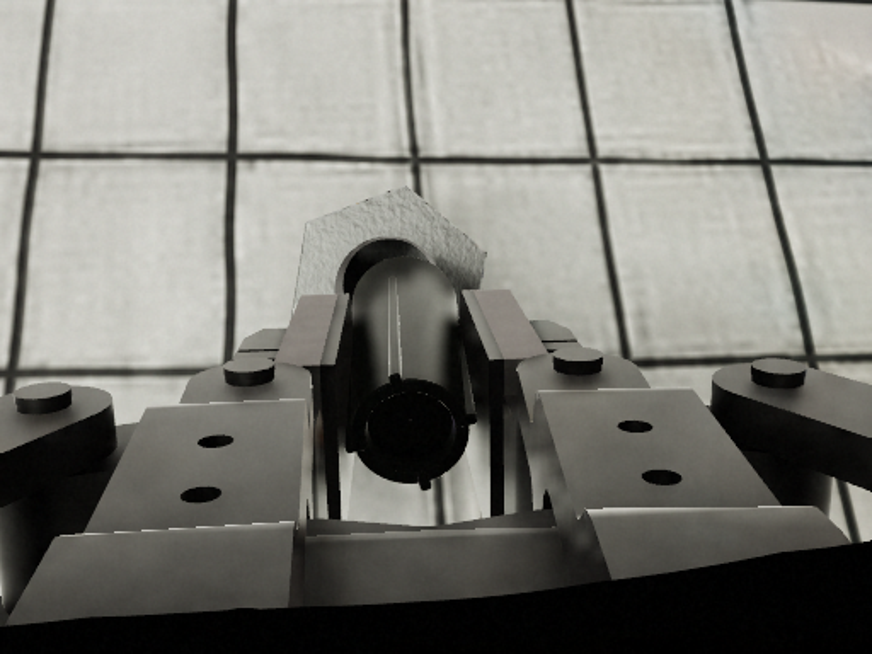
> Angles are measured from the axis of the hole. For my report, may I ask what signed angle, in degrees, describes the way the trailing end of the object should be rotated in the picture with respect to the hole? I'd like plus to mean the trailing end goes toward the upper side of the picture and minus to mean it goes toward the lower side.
+18°

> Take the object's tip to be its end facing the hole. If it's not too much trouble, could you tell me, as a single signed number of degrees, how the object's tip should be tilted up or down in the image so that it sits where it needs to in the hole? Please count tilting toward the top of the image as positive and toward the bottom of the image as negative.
-18°

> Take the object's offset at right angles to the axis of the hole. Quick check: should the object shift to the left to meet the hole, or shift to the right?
It should shift to the left.

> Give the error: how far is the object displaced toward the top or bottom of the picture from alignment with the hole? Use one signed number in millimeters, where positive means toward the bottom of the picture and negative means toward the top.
+2.3 mm
